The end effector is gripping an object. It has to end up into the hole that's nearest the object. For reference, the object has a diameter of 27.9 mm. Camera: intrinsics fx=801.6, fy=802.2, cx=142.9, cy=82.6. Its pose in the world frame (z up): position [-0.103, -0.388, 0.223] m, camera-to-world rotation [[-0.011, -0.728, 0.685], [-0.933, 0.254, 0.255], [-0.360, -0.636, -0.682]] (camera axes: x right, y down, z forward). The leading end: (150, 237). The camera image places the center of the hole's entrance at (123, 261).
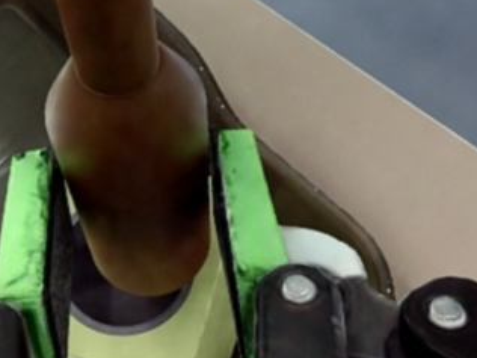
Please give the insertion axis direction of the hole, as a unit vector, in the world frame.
[0.24, 0.35, -0.91]

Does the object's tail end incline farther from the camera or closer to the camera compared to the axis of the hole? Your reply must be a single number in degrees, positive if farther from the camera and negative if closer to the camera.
+4

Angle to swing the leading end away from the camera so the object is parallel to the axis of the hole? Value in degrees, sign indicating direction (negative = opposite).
+4

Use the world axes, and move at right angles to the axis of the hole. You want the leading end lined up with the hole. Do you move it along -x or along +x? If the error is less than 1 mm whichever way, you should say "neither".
-x
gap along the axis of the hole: 13.1 mm

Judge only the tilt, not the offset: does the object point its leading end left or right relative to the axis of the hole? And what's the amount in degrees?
right, 5 deg

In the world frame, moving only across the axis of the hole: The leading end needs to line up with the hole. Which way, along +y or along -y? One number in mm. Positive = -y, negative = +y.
-6.3

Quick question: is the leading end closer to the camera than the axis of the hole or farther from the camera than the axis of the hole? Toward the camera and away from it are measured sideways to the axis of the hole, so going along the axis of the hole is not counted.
farther

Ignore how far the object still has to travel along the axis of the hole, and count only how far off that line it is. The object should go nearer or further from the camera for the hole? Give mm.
Nearer, 1.6 mm.

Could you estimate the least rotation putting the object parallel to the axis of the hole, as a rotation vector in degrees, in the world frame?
[5, -5, -1]
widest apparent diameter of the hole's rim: 128 px
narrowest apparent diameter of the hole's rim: 124 px
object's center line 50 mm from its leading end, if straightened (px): (152, 147)
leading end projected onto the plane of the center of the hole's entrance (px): (150, 254)
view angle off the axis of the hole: 17 deg
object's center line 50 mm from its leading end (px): (129, 129)
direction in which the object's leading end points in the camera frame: [0.08, 0.55, 0.83]
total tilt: 6 deg
